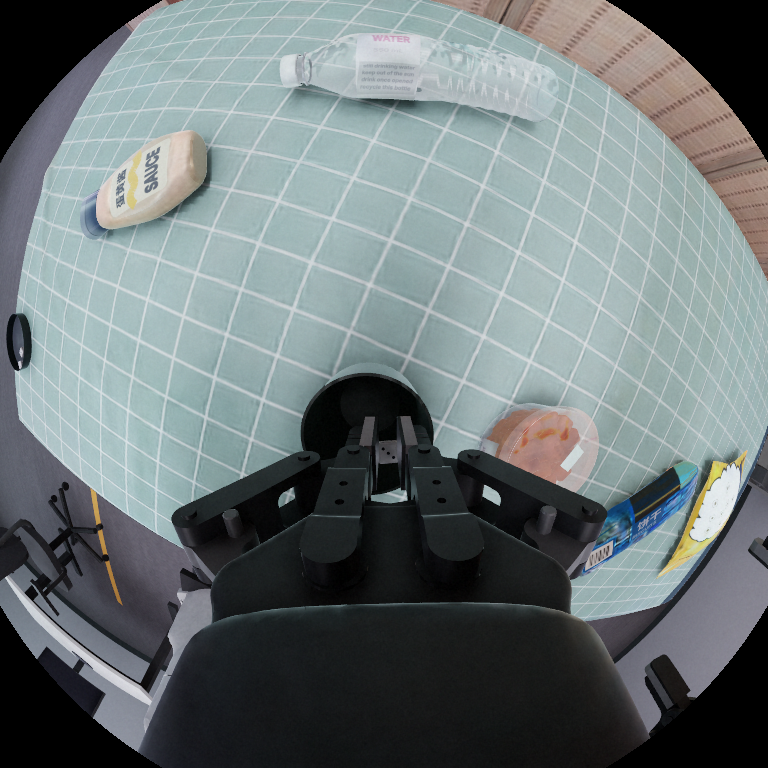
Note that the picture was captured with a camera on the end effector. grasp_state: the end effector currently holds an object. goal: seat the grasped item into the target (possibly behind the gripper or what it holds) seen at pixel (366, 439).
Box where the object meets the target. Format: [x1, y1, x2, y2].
[250, 330, 560, 640]
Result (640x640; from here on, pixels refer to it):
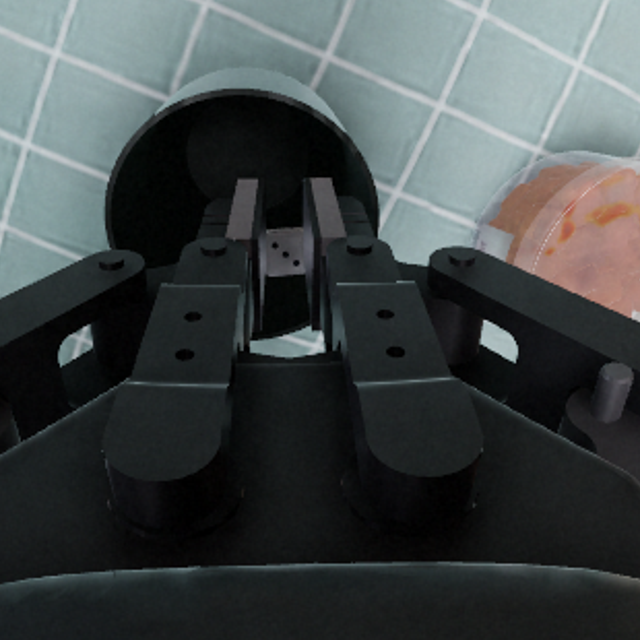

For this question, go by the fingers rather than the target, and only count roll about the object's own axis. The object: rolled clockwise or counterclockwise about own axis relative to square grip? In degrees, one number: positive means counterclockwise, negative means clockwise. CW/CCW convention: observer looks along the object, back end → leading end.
4

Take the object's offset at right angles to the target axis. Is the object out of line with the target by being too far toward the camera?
No

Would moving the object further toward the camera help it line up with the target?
Yes

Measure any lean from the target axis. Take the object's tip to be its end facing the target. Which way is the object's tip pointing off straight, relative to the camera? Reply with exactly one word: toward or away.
away

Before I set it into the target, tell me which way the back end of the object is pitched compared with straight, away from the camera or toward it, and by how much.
Toward the camera by 18°

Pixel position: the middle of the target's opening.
(240, 225)

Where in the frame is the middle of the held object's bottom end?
(284, 248)

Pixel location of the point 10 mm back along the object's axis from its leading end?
(285, 253)

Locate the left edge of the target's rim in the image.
(110, 221)

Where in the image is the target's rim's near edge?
(241, 94)

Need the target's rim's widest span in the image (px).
262 px

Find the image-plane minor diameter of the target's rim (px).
239 px

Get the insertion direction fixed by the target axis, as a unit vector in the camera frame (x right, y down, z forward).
[-0.02, -0.23, 0.97]

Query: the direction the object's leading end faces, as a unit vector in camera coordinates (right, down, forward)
[0.00, 0.08, 1.00]

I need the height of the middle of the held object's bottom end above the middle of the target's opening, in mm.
4.7 mm

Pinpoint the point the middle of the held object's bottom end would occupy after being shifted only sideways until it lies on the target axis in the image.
(240, 232)

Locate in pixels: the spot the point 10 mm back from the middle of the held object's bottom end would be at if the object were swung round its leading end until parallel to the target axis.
(286, 265)

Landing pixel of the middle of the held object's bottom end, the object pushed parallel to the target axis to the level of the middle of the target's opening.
(284, 241)
